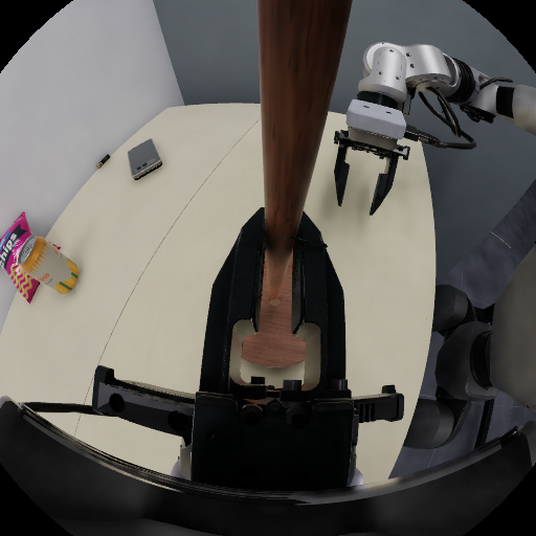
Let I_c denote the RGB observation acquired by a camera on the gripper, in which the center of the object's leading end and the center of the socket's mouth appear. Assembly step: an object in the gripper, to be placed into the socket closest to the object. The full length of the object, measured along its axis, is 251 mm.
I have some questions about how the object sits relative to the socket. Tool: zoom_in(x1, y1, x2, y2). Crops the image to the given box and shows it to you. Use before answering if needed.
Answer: zoom_in(210, 220, 320, 330)
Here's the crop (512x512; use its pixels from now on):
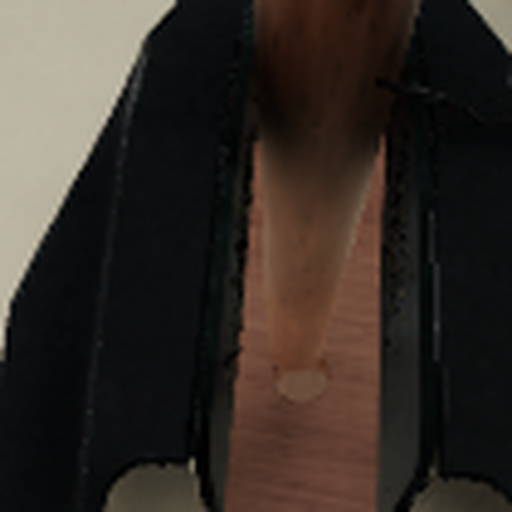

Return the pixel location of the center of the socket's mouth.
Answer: (301, 375)

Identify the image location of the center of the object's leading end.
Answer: (295, 346)

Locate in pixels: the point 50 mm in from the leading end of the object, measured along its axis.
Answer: (300, 302)

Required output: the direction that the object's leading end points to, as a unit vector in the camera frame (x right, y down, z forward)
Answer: [0.01, 0.26, 0.96]

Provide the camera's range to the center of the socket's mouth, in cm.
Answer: 25.3 cm

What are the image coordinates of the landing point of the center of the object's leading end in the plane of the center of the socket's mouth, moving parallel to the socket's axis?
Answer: (300, 375)

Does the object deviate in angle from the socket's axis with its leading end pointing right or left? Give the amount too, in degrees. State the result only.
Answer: Left, 3°

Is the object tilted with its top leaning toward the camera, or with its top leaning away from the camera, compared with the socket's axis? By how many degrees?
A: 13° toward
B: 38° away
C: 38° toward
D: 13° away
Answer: A

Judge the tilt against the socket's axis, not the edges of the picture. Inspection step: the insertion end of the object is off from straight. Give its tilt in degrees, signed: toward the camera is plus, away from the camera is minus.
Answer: -13°
